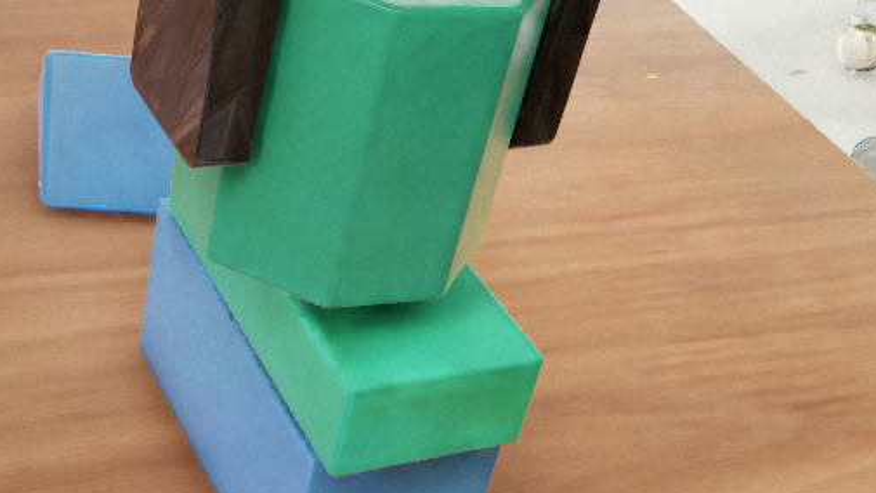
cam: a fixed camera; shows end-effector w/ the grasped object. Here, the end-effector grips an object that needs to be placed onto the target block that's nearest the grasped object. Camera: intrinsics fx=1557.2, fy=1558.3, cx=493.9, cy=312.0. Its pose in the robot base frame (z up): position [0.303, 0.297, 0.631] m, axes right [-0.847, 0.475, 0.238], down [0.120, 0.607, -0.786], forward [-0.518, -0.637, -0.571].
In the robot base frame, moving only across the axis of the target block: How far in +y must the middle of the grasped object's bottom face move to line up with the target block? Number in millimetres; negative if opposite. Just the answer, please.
-3.0
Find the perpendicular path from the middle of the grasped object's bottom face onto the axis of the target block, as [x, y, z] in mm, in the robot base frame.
[-6.1, -3.0, 0.0]
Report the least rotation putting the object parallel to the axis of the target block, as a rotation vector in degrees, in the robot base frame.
[0, 1, 0]
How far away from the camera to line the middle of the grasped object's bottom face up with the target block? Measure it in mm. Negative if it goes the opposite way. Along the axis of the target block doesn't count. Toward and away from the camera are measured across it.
5.8
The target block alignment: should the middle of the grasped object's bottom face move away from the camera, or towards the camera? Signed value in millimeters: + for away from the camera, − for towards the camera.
5.8
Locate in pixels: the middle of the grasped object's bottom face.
(327, 217)
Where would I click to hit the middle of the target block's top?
(352, 233)
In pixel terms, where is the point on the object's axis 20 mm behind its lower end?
(357, 84)
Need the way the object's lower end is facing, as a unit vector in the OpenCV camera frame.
[-0.25, 0.79, 0.56]
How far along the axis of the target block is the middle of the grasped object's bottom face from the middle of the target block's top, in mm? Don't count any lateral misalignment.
5.4 mm
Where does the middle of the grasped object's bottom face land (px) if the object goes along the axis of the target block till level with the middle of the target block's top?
(320, 251)
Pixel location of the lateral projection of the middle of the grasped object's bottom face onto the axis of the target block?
(359, 201)
